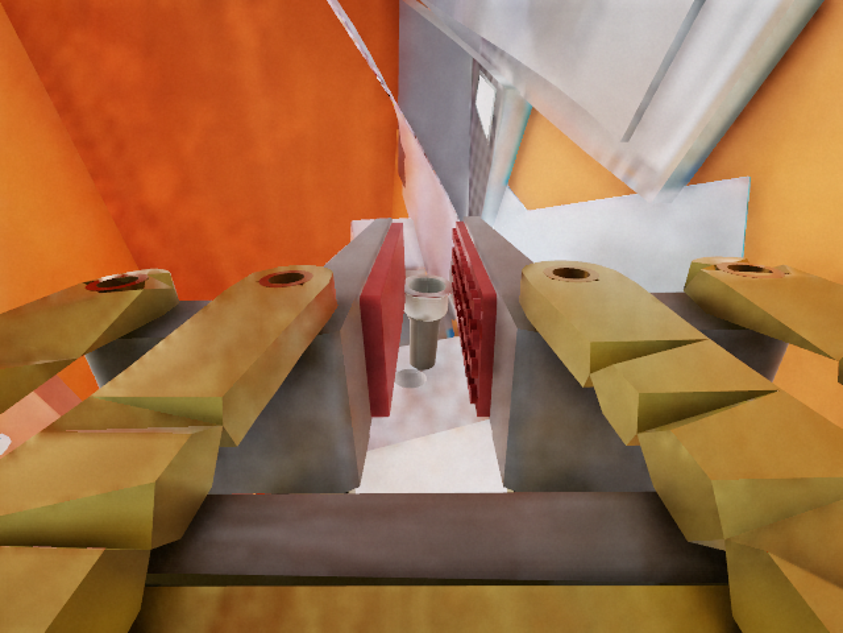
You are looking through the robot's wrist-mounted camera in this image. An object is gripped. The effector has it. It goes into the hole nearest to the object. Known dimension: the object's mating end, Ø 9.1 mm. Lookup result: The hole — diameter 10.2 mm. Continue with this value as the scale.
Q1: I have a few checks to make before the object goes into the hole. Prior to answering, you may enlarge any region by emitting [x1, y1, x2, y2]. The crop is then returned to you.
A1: [320, 250, 490, 420]
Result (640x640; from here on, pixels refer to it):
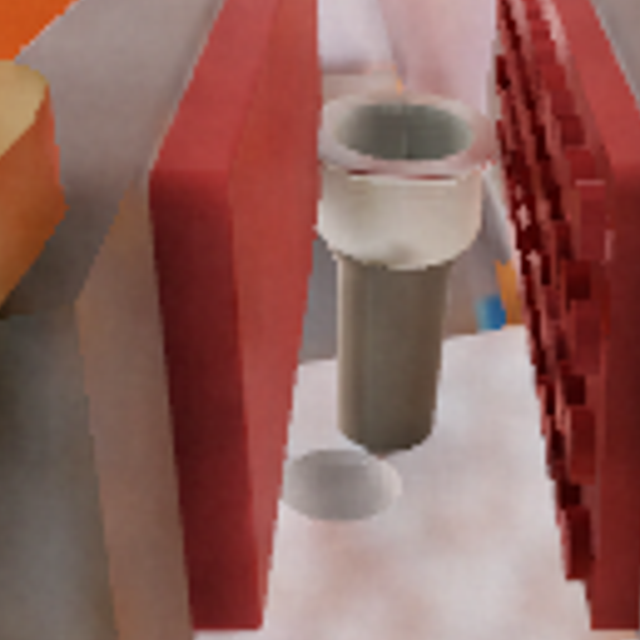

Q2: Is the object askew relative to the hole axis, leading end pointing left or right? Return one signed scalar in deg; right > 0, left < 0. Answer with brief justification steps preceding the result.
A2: Leading end at (385, 427)
20 mm back along its center line: (397, 217)
If it were straight, that would be at (392, 211)
The difference has a component of 5.0 px right
At about 12.79 px/mm, that's 5.0 / 12.79 = 0.4 mm
Its back end leans asin(0.4 / 20) = 1° that way, so its leading end points left
Answer: -1

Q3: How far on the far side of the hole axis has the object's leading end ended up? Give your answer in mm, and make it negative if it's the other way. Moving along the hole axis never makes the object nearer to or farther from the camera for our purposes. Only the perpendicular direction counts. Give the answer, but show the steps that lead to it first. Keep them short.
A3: Leading end at (385, 427), hole at (339, 484)
Gap along the axis ≈ 2.3 mm
Pushed straight in, it lands at (384, 450)
Its miss has a component of 34.5 px to the far side
Scale that way ≈ 6.94 px/mm
Offset = 34.5 / 6.94 = 5.0 mm
Answer: 5.0

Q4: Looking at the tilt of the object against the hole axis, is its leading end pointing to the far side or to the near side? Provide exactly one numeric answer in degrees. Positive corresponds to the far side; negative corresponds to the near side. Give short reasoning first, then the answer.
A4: If it were straight, the object would be seen about 57° from end-on
It's seen about 54° from end-on
Its back end leans 57 - 54 = 3° to the near side, so its leading end points to the far side
Answer: 3
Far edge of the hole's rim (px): (340, 448)
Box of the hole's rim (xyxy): [277, 448, 400, 522]
